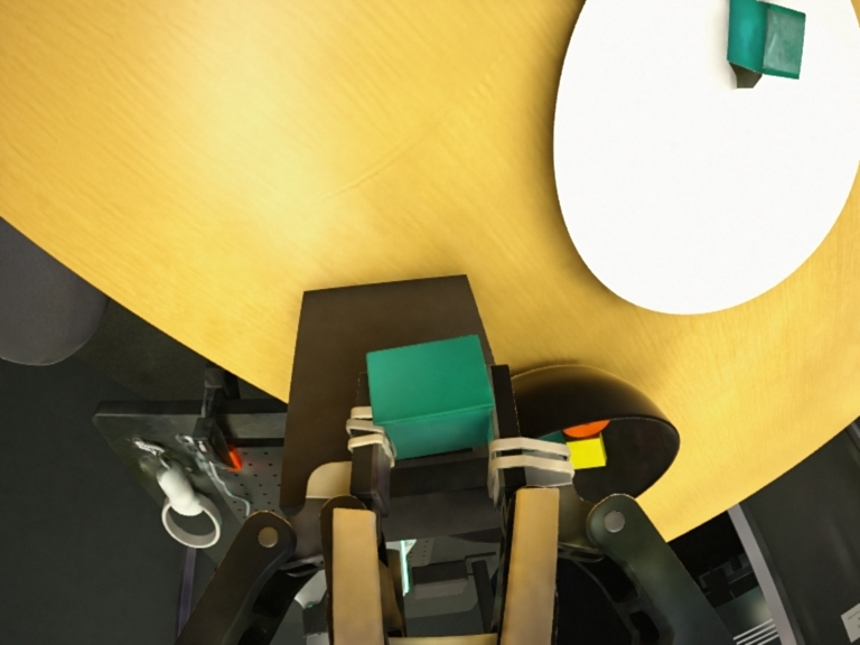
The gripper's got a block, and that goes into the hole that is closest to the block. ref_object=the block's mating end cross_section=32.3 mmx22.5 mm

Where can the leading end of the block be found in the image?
[435, 422]
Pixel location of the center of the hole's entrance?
[429, 429]
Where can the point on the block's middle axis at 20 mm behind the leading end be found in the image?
[430, 398]
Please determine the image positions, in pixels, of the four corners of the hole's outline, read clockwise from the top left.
[380, 408], [469, 398], [481, 450], [384, 462]
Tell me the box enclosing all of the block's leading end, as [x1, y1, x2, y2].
[385, 384, 489, 460]
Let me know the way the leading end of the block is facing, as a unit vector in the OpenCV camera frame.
[0.08, 0.55, 0.83]
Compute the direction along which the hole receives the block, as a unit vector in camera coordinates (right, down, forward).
[0.03, 0.75, 0.66]
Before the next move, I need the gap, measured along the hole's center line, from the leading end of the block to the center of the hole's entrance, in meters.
0.0069 m
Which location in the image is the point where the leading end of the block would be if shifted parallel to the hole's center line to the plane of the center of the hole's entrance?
[435, 433]
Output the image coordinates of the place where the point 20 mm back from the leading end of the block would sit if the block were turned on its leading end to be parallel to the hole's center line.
[434, 383]
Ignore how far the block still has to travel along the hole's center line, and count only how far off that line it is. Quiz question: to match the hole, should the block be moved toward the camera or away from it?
Away from it
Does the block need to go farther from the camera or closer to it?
Farther from the camera, by 2.0 mm.
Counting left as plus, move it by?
2.3 mm
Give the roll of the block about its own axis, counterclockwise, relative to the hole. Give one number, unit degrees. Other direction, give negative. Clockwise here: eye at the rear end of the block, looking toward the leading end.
0
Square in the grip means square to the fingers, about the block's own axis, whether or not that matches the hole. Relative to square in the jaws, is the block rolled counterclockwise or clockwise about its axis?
Counterclockwise
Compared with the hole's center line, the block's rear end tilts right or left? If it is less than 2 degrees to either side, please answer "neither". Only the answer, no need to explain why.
Left
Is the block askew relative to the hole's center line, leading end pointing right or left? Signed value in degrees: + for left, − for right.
-3
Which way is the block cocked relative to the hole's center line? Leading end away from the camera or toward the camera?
Away
